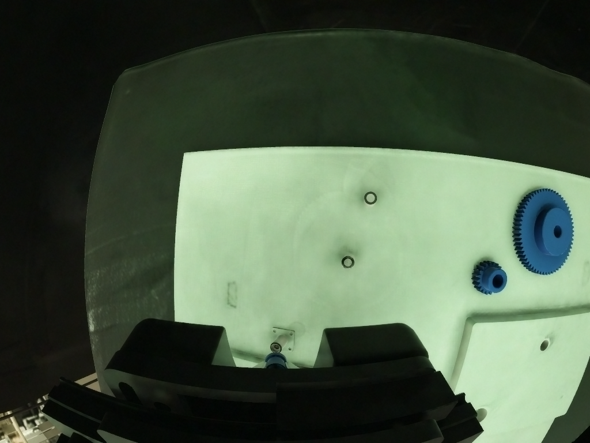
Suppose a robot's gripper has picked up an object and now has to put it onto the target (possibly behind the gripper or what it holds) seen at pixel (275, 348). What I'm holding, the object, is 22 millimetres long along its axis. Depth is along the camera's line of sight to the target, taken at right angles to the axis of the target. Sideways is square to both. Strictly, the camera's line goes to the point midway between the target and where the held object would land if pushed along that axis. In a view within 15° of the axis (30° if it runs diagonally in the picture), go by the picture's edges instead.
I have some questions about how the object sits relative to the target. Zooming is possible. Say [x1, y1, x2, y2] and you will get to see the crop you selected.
[230, 300, 330, 400]
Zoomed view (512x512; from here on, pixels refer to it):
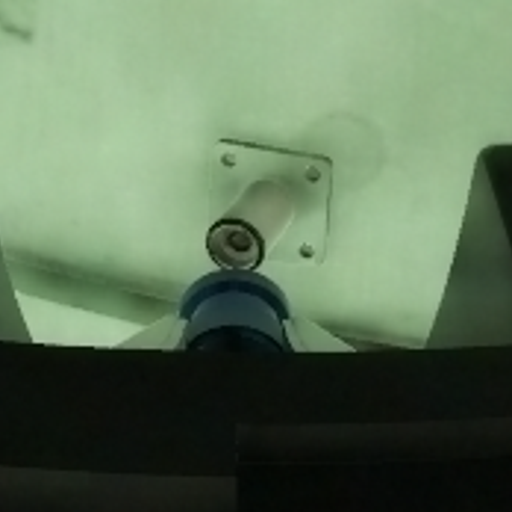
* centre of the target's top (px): (234, 247)
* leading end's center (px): (234, 315)
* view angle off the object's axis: 28.5°
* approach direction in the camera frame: [0.25, 0.04, 0.97]
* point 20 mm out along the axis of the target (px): (180, 313)
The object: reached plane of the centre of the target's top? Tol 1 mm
no
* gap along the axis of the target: 0.0097 m
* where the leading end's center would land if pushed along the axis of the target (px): (258, 283)
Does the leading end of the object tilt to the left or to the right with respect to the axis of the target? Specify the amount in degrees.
15.3° left
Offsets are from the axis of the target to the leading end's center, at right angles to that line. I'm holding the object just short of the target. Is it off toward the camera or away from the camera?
It's off away from the camera.
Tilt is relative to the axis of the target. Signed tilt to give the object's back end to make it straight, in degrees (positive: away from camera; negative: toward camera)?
+10.2°
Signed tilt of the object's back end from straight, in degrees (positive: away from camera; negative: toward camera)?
-10.2°
